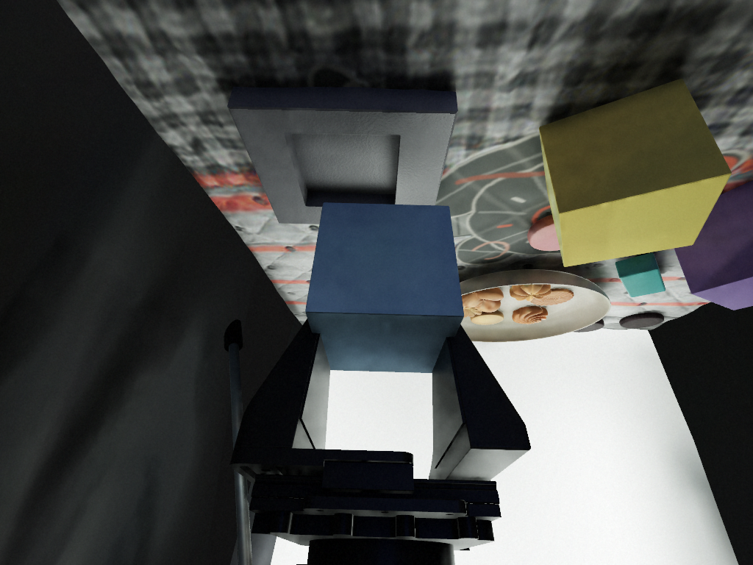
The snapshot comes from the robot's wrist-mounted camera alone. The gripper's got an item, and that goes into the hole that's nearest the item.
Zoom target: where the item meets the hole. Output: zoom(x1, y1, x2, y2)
zoom(230, 20, 640, 430)
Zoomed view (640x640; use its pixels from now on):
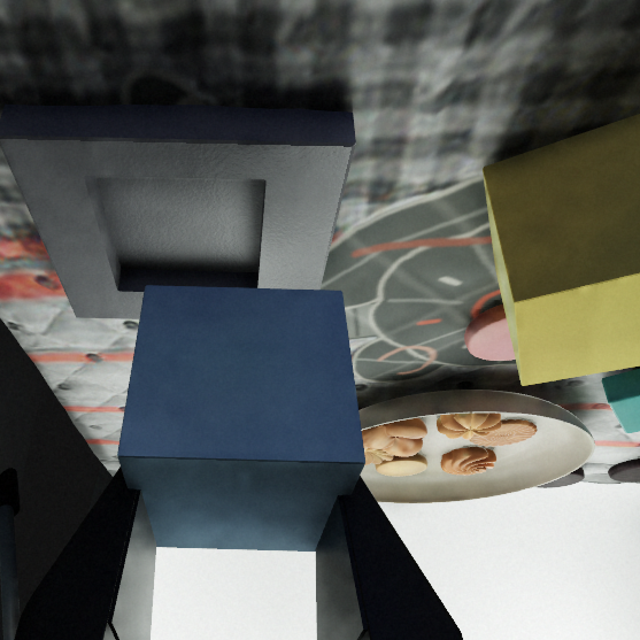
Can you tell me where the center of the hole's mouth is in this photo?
(181,243)
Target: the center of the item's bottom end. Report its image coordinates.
(240,353)
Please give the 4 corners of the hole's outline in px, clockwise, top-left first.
(83,175), (266,179), (257,294), (117,291)
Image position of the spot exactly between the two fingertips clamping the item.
(243,405)
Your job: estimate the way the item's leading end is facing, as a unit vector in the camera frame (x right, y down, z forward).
[0.03, -0.82, 0.57]
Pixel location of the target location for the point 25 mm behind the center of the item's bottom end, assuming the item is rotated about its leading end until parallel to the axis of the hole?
(238,419)
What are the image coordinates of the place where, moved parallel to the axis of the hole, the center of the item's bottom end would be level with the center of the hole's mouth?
(243,247)
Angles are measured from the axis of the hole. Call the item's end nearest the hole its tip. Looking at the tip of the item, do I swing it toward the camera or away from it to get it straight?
Toward
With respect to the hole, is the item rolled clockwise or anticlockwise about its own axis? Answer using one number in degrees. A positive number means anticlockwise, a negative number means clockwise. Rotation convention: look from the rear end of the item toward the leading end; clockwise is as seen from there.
0
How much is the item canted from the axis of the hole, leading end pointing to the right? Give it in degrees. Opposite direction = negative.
0
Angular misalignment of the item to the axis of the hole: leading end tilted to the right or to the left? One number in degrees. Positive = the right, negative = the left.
0
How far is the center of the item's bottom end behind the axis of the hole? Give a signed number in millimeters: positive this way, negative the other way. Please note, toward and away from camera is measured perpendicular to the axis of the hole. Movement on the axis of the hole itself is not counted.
0
